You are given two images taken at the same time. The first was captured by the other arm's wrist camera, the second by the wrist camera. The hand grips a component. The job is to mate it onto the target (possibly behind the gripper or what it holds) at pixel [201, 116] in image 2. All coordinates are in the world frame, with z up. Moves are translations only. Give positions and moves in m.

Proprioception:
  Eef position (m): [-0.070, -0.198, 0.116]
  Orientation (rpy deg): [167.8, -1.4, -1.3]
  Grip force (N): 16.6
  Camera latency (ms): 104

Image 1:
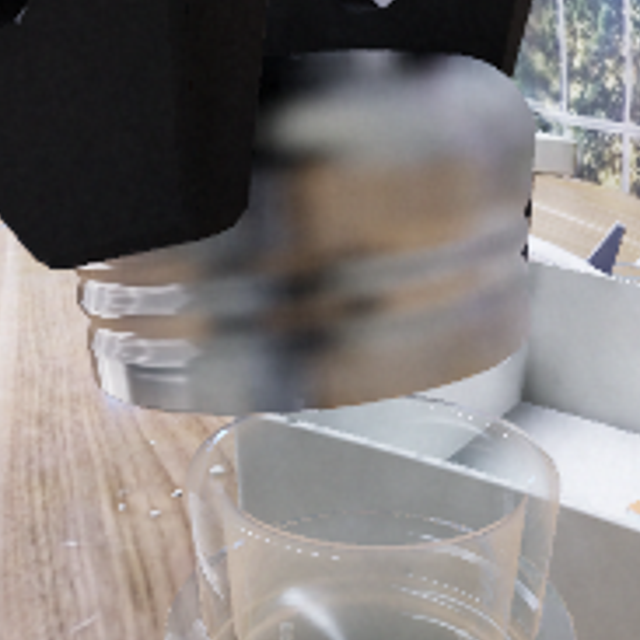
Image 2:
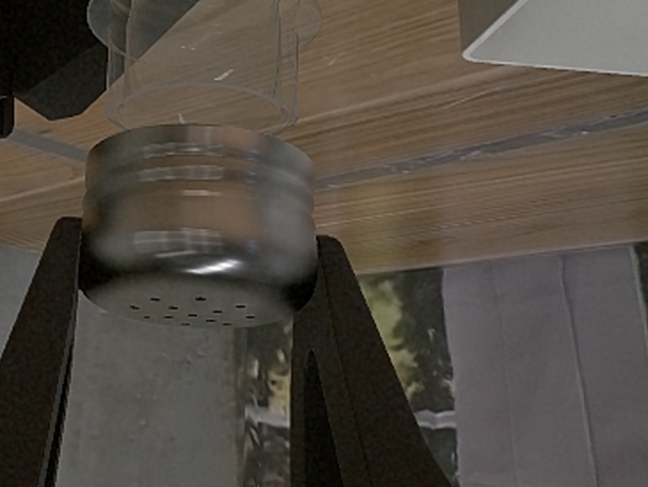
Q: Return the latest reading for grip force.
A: 16.6 N
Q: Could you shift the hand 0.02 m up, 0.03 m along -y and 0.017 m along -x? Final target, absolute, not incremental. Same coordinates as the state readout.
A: [-0.087, -0.228, 0.136]
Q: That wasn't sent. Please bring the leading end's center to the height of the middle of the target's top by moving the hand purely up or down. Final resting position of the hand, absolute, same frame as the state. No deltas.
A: [-0.070, -0.198, 0.106]
